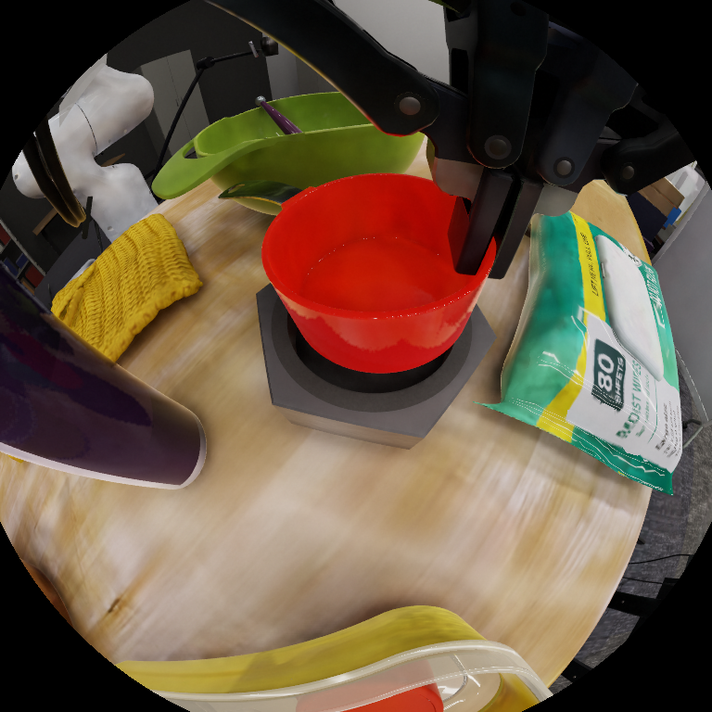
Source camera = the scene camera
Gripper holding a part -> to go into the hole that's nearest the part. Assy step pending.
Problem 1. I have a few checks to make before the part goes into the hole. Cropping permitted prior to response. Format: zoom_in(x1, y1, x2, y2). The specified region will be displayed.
zoom_in(210, 180, 570, 540)
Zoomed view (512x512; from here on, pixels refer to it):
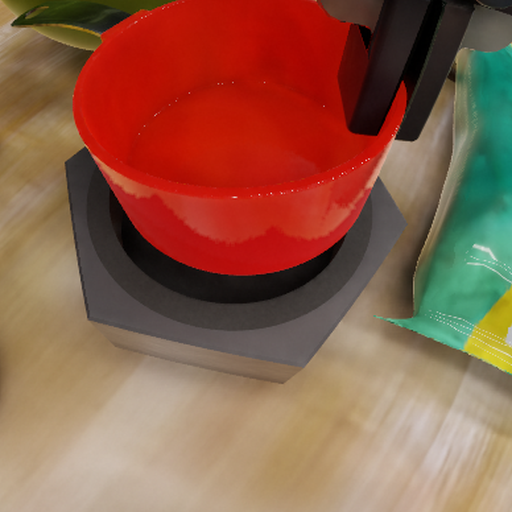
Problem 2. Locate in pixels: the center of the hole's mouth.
[231, 186]
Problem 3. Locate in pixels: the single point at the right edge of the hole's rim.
[350, 198]
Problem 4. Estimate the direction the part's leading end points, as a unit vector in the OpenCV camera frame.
[0.11, 0.45, 0.89]
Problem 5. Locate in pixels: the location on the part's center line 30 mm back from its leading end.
[237, 77]
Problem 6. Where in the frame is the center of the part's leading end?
[243, 161]
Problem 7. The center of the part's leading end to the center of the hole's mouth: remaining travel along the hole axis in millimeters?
14.3 mm
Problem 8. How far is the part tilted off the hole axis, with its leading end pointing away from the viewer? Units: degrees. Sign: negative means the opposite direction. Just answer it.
1
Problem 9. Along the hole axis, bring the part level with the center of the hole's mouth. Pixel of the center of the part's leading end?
[240, 191]
